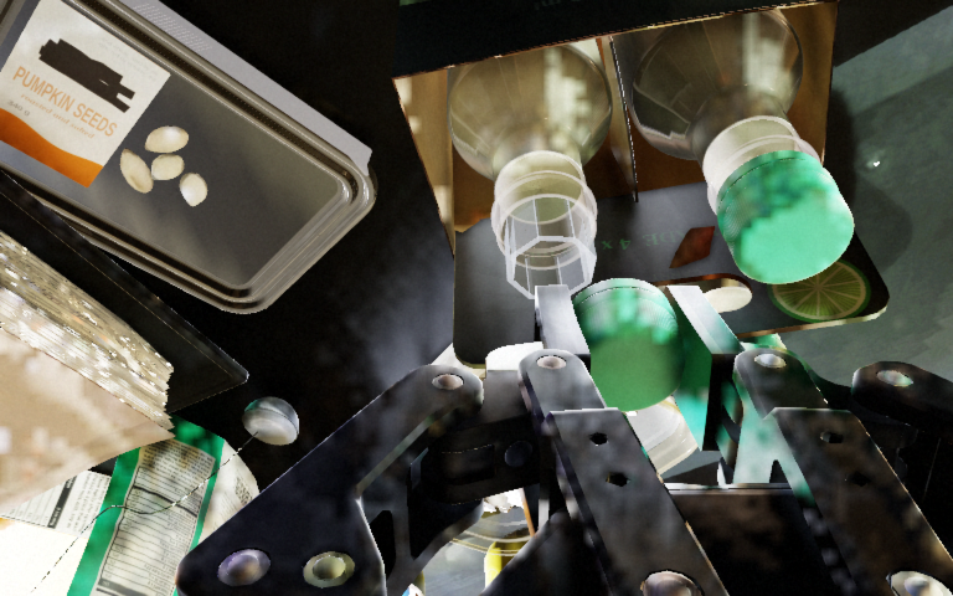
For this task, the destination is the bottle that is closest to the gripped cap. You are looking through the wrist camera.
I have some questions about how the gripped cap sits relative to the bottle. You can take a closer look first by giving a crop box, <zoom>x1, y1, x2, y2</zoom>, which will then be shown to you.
<zoom>500, 230, 790, 520</zoom>
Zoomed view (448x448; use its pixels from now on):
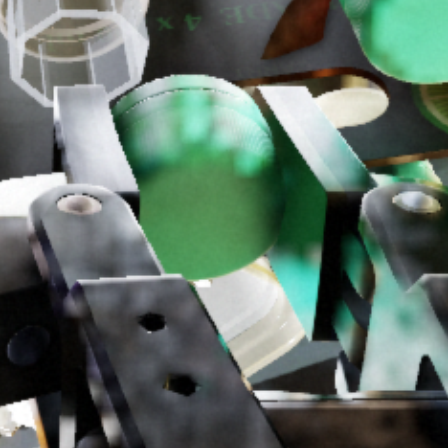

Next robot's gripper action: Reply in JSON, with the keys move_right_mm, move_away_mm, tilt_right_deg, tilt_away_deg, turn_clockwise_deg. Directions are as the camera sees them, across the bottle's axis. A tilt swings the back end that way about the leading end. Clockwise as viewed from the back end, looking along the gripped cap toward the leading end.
{"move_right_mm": -12.4, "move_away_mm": -14.2, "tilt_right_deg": -1, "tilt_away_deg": 8, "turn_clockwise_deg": 0}
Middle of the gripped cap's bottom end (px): (179, 141)
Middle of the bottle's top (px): (79, 61)
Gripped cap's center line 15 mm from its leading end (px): (196, 209)
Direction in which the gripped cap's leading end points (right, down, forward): [0.00, -0.61, 0.79]
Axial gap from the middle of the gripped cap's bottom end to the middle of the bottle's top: 6.1 mm
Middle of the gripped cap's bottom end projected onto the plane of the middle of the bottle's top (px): (173, 112)
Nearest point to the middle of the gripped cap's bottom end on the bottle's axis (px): (83, 90)
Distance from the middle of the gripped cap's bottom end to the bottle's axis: 18.9 mm
